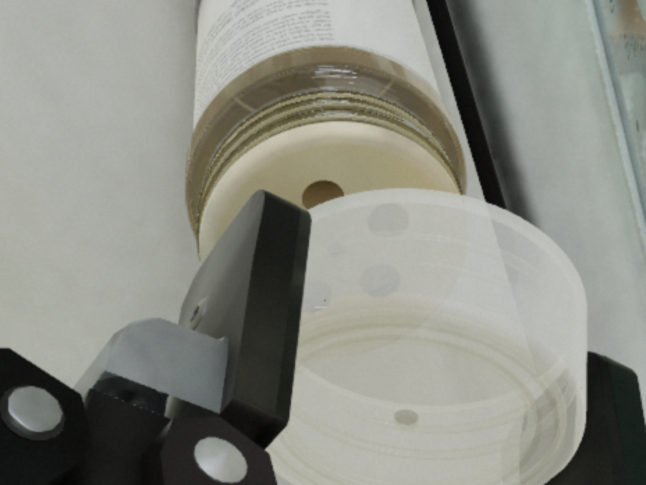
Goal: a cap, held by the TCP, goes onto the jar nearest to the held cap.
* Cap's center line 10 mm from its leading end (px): (411, 368)
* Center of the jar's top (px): (336, 250)
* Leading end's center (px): (418, 307)
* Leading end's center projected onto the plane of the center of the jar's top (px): (398, 210)
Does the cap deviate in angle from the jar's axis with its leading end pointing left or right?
Right
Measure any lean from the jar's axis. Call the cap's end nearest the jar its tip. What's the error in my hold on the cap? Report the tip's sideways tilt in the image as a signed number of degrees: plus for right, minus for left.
13°
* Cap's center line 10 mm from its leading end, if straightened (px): (428, 351)
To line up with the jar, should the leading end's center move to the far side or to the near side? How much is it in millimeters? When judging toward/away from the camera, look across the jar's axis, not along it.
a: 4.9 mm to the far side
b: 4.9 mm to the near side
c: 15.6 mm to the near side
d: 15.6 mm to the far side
a
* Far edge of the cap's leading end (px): (442, 409)
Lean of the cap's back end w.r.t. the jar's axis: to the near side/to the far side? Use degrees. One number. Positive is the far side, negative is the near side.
15
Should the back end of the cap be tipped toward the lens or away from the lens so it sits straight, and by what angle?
Toward the lens, 15°
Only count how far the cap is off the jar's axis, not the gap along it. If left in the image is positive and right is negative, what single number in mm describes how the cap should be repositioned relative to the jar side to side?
+10.0 mm
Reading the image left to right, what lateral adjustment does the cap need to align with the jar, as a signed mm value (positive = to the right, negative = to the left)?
-10.0 mm
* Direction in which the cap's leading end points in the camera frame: [0.05, -0.67, 0.74]
